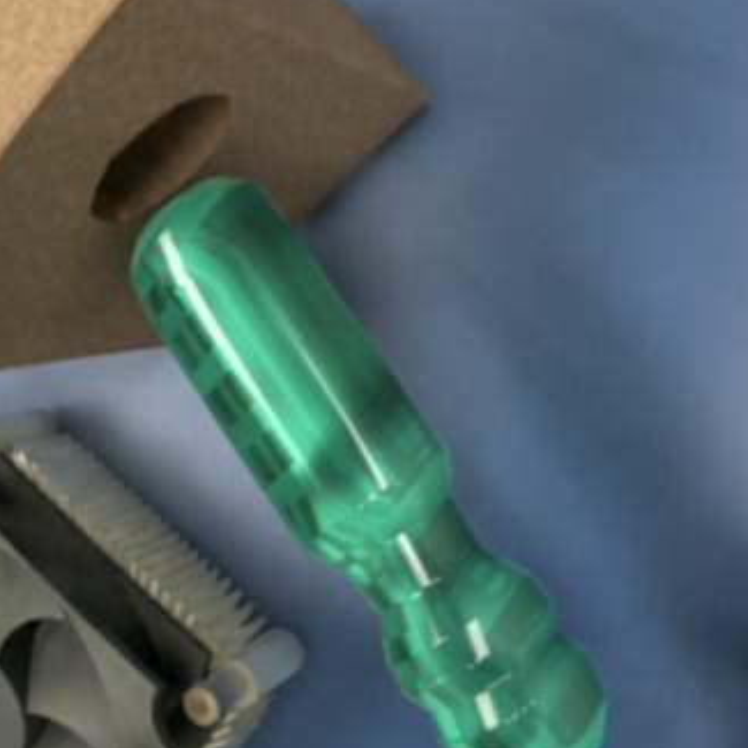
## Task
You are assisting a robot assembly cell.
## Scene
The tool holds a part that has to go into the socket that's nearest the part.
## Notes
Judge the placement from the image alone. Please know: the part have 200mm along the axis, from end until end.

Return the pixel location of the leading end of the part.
(179, 215)
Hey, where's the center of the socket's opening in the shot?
(161, 158)
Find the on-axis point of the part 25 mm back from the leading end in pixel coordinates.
(274, 349)
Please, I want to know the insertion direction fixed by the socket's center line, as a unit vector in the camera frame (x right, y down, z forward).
[-0.60, -0.80, 0.07]
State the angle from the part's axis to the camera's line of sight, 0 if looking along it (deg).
69
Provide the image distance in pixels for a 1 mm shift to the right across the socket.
7.2
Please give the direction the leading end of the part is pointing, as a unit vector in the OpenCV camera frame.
[-0.58, -0.81, 0.01]
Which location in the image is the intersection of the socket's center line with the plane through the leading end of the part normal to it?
(178, 182)
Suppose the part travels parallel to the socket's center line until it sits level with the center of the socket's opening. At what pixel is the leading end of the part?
(163, 192)
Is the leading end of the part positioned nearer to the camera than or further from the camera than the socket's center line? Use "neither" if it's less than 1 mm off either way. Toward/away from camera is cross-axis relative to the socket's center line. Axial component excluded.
further
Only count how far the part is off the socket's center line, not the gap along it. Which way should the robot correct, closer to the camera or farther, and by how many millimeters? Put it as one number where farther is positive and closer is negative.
-9.1 mm
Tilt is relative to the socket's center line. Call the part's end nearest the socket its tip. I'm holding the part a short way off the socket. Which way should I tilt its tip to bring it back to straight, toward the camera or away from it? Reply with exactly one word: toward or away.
away
